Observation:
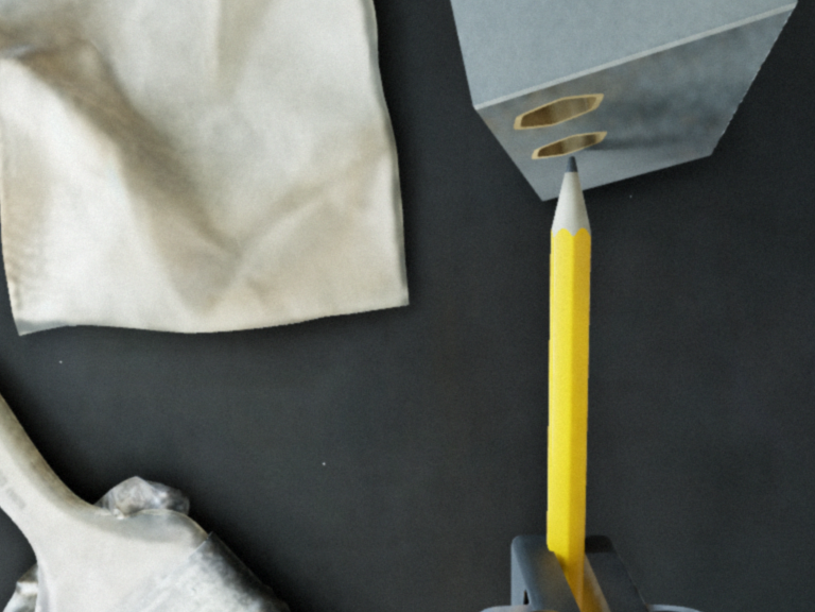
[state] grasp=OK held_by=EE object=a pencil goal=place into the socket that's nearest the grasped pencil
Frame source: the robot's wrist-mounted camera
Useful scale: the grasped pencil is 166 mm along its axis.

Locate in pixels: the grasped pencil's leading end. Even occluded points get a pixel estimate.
(571, 156)

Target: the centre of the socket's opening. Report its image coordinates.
(568, 145)

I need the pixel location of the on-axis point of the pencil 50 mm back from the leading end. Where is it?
(567, 417)

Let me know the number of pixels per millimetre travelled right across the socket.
5.6

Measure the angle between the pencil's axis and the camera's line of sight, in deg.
82 degrees

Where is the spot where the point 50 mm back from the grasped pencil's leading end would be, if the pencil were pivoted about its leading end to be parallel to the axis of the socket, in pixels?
(626, 415)

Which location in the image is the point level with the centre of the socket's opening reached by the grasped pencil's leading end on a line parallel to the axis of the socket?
(569, 145)

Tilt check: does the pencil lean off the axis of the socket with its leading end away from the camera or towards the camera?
towards

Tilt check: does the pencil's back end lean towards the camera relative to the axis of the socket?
no
